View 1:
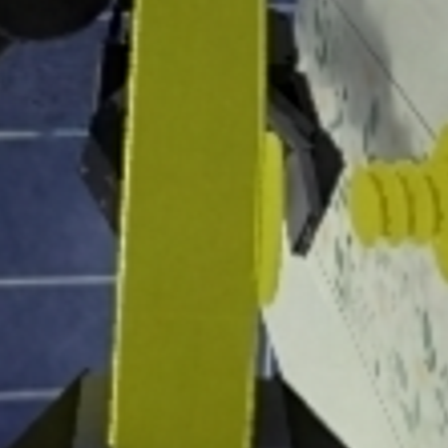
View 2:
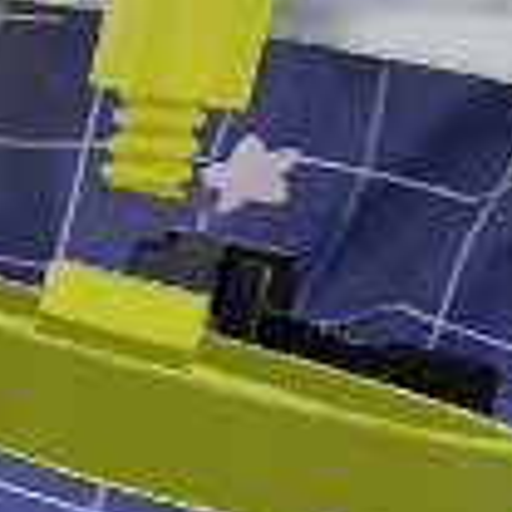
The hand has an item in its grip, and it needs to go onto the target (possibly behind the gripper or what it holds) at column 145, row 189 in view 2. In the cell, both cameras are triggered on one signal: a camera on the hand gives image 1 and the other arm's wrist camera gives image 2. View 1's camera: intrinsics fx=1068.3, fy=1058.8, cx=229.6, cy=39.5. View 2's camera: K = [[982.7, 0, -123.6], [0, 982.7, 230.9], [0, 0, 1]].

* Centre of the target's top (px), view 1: x=360, y=205
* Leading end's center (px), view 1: x=273, y=218
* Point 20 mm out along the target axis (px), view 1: x=283, y=207
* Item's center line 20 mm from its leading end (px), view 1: x=190, y=215
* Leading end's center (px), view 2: x=129, y=276
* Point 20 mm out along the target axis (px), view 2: x=127, y=265
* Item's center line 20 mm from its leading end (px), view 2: x=110, y=350
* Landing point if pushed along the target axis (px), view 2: x=149, y=188
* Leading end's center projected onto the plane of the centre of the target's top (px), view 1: x=367, y=216
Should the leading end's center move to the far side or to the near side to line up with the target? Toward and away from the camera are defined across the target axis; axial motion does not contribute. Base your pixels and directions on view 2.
Near side
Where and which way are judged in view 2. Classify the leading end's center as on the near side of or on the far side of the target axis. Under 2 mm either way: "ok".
Far side
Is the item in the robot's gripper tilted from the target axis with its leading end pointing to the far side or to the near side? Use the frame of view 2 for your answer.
Far side
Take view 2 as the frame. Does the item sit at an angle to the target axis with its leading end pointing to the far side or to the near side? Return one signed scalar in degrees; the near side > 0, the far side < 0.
-7.9
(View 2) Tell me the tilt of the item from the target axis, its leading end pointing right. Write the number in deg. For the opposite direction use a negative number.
1.1
